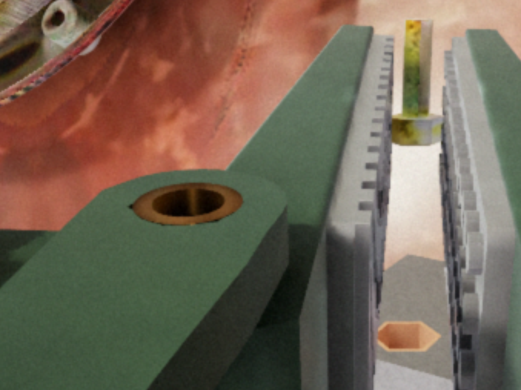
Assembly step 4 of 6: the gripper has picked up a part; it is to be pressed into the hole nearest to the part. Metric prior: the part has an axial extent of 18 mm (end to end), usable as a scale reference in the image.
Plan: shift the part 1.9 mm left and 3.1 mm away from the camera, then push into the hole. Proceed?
Not yet. Swing the part's back end 5° towards the camera, pivoting on its leading end. Then make that move, and guide it straight in.
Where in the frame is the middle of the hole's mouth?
(404, 335)
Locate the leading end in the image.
(414, 141)
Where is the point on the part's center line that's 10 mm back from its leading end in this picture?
(414, 73)
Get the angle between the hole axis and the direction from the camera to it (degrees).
61
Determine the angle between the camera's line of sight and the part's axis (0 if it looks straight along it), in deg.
80
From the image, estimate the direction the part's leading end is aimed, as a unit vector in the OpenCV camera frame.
[0.02, 0.96, 0.27]
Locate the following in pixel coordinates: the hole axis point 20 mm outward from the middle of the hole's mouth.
(403, 223)
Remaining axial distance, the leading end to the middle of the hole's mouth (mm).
34.1 mm
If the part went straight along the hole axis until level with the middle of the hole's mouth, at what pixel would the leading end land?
(416, 345)
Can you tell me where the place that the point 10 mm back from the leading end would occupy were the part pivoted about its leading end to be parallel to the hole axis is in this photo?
(414, 74)
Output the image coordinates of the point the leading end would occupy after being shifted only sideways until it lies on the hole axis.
(402, 136)
